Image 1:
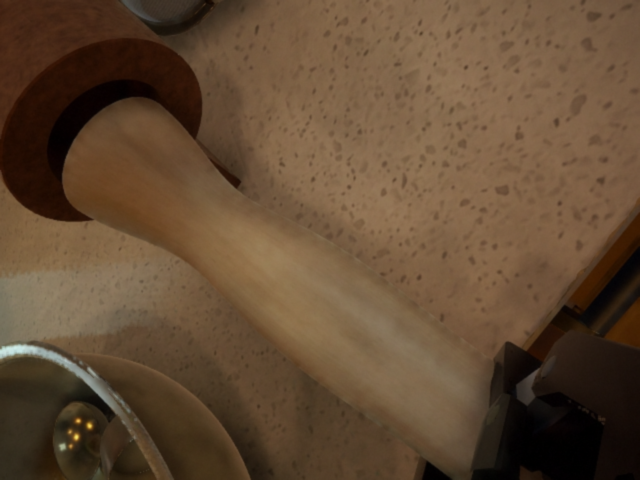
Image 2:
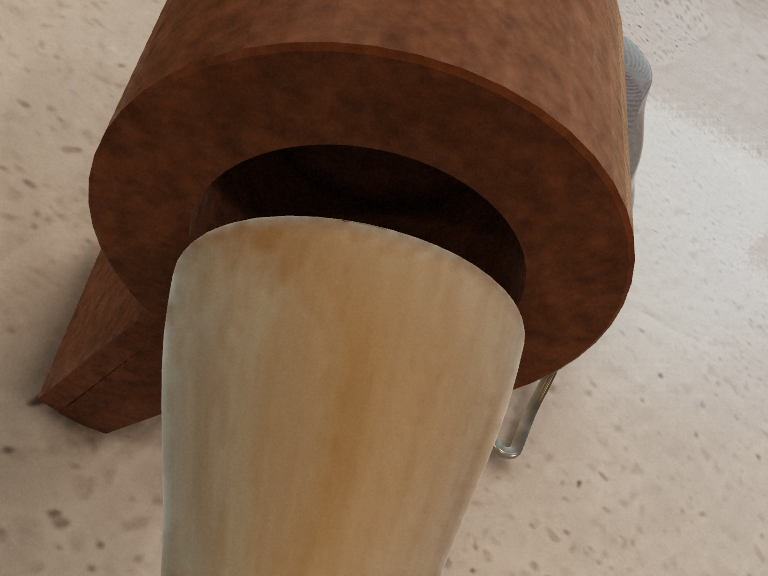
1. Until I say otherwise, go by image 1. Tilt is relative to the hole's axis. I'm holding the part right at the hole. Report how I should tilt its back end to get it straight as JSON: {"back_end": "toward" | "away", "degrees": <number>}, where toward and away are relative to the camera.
{"back_end": "toward", "degrees": 7}

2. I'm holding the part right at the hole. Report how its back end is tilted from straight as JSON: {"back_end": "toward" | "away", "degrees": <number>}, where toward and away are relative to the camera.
{"back_end": "away", "degrees": 7}

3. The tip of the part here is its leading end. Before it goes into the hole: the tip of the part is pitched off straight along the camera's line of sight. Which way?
Toward the lens

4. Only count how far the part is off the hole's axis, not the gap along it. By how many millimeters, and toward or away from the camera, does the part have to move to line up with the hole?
2.1 mm away from the camera.

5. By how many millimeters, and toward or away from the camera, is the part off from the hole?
2.1 mm toward the camera.

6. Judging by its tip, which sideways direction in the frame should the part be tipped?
Right

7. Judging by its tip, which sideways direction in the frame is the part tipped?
Left

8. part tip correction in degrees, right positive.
10

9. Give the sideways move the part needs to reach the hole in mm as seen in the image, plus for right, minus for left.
+3.1 mm

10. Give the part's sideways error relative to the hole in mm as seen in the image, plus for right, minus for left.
-3.1 mm
